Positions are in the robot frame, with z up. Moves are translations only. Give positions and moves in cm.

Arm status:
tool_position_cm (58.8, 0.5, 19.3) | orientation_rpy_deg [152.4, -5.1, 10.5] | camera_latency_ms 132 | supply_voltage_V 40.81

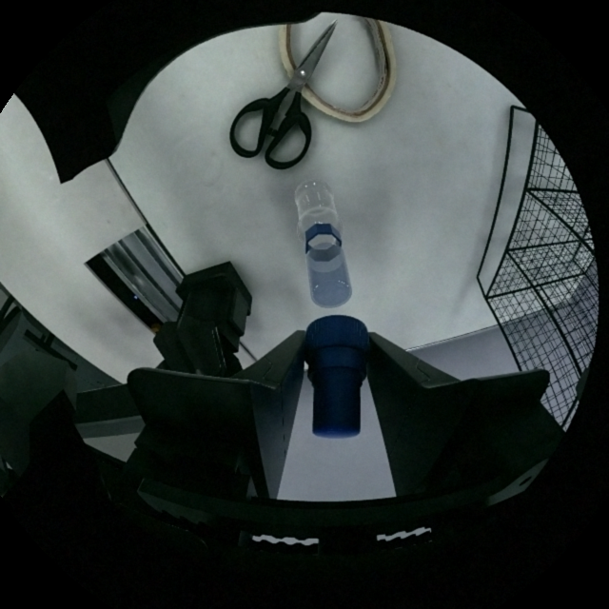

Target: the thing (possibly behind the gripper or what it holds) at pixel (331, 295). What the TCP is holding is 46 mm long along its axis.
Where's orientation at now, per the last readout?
[152.4, -5.1, 10.5]
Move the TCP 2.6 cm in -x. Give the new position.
(56.2, 0.5, 19.3)
